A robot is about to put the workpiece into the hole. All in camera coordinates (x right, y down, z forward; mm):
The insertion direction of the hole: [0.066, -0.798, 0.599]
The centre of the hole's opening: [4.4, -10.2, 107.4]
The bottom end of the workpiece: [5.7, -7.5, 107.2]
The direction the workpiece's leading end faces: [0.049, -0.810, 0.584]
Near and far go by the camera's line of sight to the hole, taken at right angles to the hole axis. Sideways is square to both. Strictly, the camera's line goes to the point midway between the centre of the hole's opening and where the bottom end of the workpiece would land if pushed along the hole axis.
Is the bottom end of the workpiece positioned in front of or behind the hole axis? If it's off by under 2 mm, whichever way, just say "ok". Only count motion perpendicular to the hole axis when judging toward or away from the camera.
ok
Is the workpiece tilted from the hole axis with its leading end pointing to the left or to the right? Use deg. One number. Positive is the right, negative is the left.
-1.0
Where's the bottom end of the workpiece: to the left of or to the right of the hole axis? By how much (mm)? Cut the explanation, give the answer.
Right, 1.5 mm
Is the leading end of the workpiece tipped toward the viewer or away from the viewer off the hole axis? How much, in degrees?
Toward, 1.1°
